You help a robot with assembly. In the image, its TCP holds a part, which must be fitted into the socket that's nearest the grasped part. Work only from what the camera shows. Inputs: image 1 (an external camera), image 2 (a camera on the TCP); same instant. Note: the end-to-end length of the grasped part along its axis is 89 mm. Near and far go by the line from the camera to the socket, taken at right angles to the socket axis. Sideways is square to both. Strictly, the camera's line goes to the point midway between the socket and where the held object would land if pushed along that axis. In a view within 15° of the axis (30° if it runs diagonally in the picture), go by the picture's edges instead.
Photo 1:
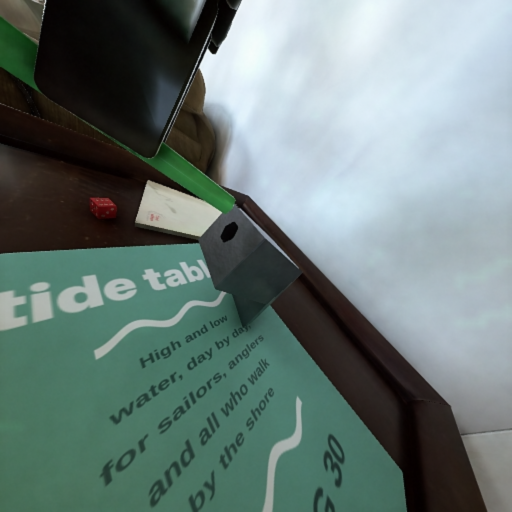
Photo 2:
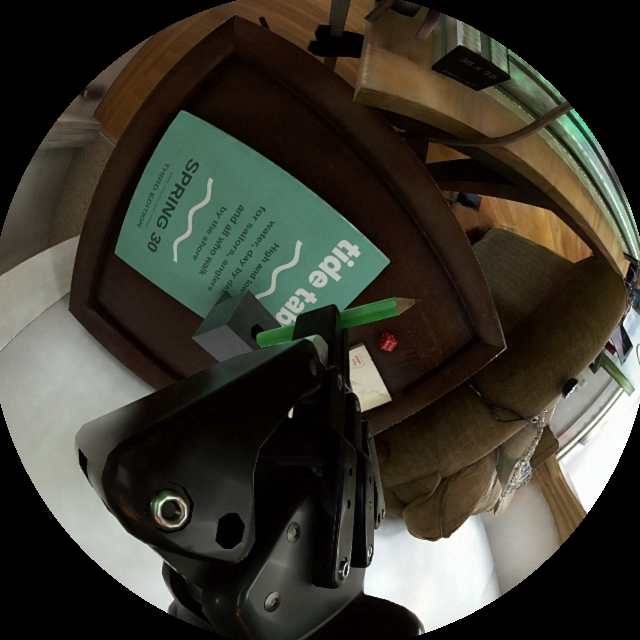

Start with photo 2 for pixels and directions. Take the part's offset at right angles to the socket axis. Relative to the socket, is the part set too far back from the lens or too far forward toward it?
Too far forward toward the lens, 10.0 mm.
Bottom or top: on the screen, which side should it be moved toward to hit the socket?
top
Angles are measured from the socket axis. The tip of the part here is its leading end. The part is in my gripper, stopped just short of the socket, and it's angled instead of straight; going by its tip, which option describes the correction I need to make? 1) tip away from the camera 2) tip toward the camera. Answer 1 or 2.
1
